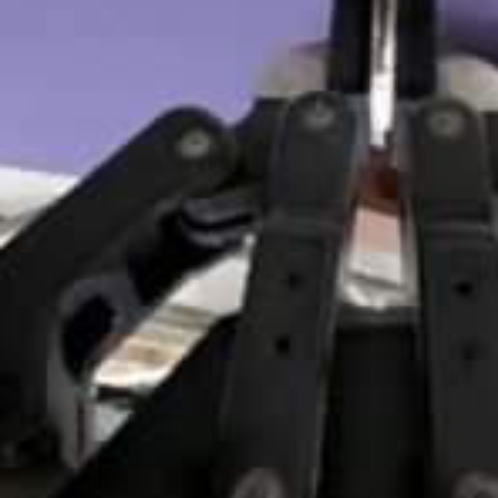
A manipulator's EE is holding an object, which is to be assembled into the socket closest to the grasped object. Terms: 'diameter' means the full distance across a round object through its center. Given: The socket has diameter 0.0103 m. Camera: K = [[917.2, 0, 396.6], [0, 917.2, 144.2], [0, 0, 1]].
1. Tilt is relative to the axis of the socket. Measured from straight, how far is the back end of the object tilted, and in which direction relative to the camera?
9°, away from the camera
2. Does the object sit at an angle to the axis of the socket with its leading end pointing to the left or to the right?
Left
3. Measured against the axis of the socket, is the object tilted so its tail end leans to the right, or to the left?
Right
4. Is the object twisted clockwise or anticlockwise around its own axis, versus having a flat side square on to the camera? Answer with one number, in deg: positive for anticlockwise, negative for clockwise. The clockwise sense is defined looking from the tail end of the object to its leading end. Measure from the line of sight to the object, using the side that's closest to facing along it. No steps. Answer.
-17
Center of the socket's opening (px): (392, 182)
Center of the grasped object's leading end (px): (377, 143)
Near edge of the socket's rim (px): (396, 200)
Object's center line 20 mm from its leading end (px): (379, 92)
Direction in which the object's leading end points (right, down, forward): [-0.05, 0.55, 0.83]
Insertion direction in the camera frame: [0.07, 0.39, 0.92]
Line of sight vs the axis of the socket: 21°
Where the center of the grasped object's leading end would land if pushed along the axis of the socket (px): (386, 182)
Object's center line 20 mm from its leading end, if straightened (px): (368, 107)
